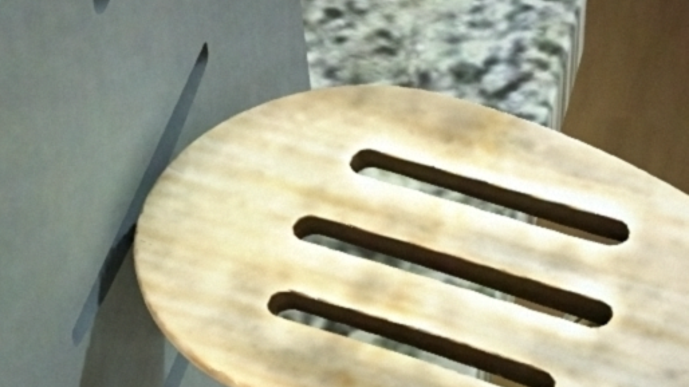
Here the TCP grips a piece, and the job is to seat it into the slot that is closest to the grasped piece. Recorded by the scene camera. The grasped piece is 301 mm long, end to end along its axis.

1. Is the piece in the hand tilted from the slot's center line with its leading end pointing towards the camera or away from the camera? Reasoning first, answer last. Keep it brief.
If it were straight, the piece would be seen about 72° from end-on
It's seen about 65° from end-on
Its tail end leans 72 - 65 = 7° towards the camera, so its leading end points away from the camera
Answer: away
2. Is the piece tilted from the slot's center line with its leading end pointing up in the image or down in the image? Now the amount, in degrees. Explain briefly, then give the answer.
Leading end at [154, 191]
50 mm back along its center line: [474, 280]
If it were straight, that would be at [491, 258]
The difference has a component of 25.4 px down in the image
At about 7.28 px/mm, that's 25.4 / 7.28 = 3.5 mm
Its tail end leans asin(3.5 / 50) = 4° that way, so its leading end points up in the image
Answer: up, 4 deg
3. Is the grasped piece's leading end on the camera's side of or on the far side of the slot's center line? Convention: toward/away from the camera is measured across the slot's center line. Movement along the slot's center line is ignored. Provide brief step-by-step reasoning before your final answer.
Leading end at [154, 191], slot at [144, 195]
Gap along the axis ≈ 3.0 mm
Pushed straight in, it lands at [135, 187]
Its miss has a component of 10.9 px towards the camera
Scale that way ≈ 2.17 px/mm
Offset = 10.9 / 2.17 = 5.0 mm
Answer: camera's side
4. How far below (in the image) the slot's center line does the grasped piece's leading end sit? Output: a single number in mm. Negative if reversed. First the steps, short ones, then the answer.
Leading end at [154, 191], slot at [144, 195]
Gap along the axis ≈ 3.0 mm
Pushed straight in, it lands at [135, 187]
Its miss has a component of 6.0 px up in the image
Scale that way ≈ 6.88 px/mm
Offset = 6.0 / 6.88 = 0.9 mm
Answer: -0.9
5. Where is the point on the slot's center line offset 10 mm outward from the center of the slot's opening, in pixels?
[208, 208]
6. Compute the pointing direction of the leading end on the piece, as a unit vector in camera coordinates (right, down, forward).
[-0.88, -0.26, 0.41]
